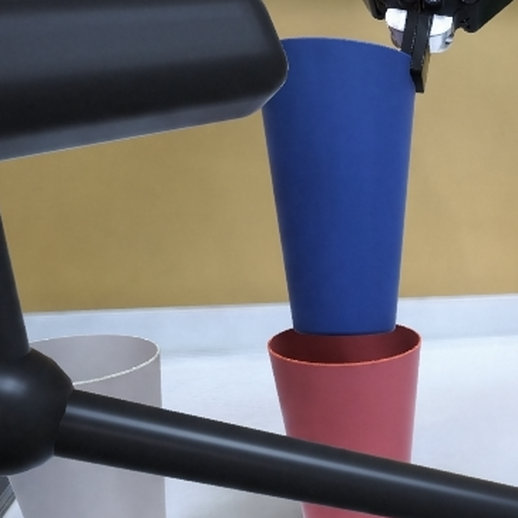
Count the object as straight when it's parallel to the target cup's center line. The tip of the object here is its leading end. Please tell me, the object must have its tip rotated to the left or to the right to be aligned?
To the right.
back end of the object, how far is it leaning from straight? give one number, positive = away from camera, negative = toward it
+11°
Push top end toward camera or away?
toward
